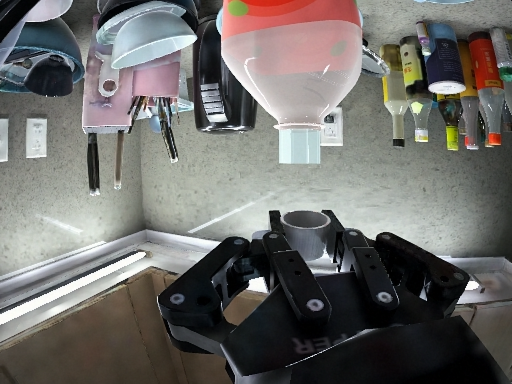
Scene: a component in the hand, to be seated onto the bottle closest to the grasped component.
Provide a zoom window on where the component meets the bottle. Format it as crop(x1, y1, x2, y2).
crop(230, 150, 380, 300)
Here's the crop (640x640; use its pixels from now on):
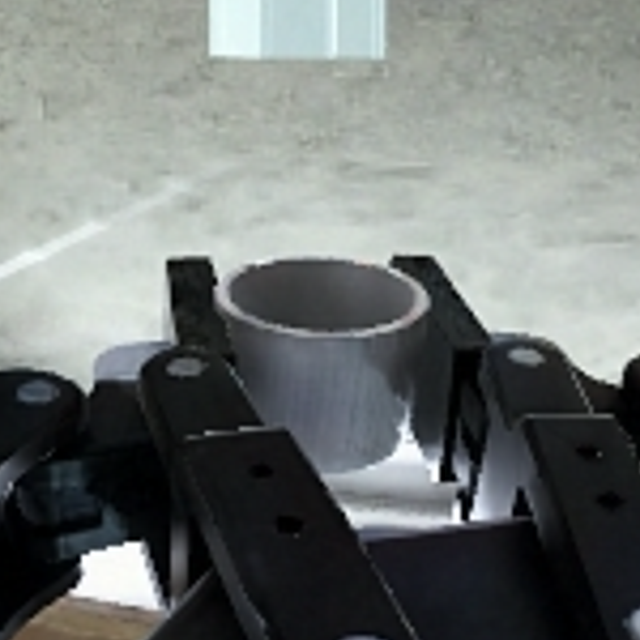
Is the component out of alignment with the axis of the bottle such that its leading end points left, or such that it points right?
Right
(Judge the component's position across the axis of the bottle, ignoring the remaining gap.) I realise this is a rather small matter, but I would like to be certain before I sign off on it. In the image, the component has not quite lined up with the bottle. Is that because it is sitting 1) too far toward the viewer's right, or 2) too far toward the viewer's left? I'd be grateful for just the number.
1
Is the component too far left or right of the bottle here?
right
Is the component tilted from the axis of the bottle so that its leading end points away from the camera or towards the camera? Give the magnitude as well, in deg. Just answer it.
Towards, 9 degrees
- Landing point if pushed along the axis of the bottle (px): [327, 57]
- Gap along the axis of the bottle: 34.2 mm
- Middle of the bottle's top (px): [297, 56]
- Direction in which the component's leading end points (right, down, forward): [-0.01, -0.96, -0.29]
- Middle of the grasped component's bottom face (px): [322, 290]
